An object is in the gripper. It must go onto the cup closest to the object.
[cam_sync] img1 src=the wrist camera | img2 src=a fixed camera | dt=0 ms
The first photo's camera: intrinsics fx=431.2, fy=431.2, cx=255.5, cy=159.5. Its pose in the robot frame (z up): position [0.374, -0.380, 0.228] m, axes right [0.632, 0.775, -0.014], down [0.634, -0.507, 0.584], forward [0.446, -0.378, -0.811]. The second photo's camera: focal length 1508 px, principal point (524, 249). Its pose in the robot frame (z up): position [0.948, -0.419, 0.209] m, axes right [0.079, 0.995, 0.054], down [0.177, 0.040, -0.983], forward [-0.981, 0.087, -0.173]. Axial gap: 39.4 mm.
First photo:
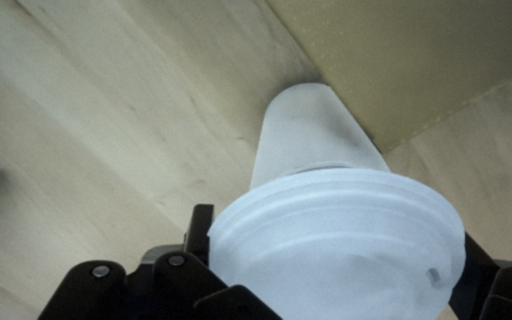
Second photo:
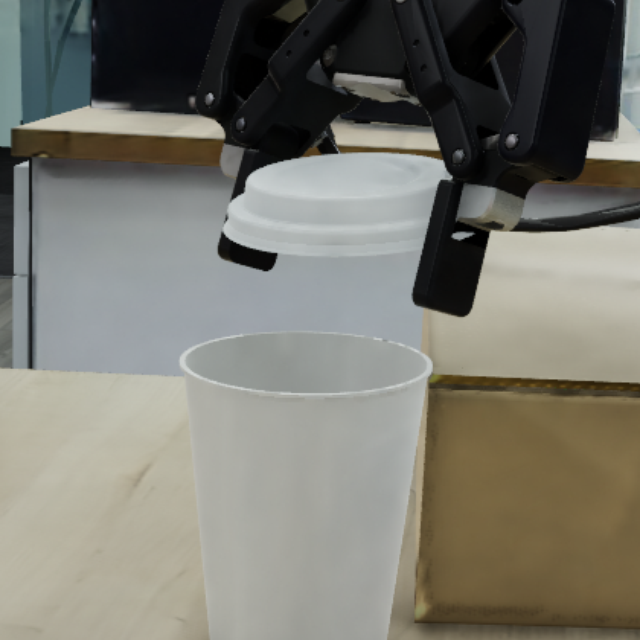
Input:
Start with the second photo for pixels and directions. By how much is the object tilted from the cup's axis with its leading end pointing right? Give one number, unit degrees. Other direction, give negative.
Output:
4.4
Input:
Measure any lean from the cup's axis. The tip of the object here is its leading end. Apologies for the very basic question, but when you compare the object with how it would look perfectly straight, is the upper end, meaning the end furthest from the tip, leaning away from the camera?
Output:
No
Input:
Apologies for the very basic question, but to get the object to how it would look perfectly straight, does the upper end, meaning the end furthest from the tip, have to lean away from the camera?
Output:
Yes
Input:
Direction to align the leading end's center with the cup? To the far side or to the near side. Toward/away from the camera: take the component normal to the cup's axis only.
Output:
near side
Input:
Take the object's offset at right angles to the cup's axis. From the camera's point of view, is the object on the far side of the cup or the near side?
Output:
The far side
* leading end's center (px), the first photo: (330, 260)
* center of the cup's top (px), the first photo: (326, 232)
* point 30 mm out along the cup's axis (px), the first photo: (335, 289)
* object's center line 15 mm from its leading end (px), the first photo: (336, 302)
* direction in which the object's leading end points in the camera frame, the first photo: [0.02, -0.67, 0.74]
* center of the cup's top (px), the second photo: (307, 360)
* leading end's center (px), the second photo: (356, 221)
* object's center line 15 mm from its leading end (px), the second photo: (354, 175)
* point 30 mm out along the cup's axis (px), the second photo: (310, 263)
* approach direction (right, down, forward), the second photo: [-0.05, 0.98, 0.17]
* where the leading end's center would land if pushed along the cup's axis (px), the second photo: (352, 342)
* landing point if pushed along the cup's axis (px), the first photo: (318, 184)
